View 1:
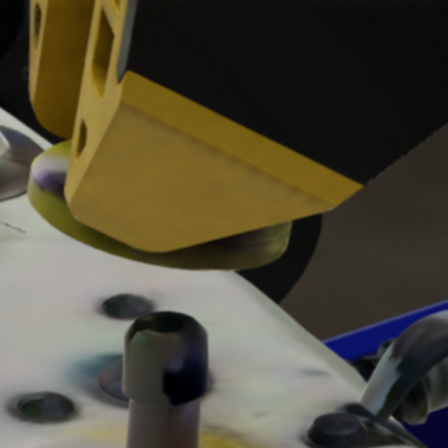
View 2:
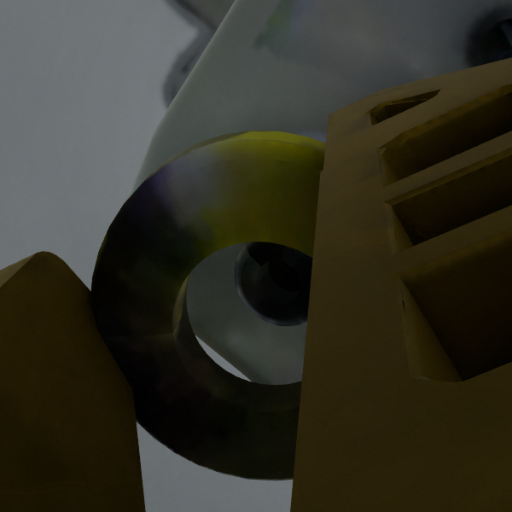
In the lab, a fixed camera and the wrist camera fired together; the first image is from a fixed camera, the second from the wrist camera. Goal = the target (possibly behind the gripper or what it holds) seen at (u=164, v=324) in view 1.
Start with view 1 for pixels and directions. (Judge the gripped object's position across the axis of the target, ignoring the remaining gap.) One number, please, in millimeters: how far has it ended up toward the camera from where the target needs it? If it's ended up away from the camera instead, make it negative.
-2.0 mm
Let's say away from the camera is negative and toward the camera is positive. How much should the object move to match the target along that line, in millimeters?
+2.0 mm
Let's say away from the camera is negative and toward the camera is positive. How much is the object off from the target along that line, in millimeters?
-2.0 mm
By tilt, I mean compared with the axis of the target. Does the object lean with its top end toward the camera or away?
away
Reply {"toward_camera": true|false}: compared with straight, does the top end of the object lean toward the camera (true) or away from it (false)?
{"toward_camera": false}
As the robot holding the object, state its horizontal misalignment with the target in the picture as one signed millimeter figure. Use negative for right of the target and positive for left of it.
+1.1 mm
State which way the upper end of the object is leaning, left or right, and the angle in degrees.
Right, 10 degrees
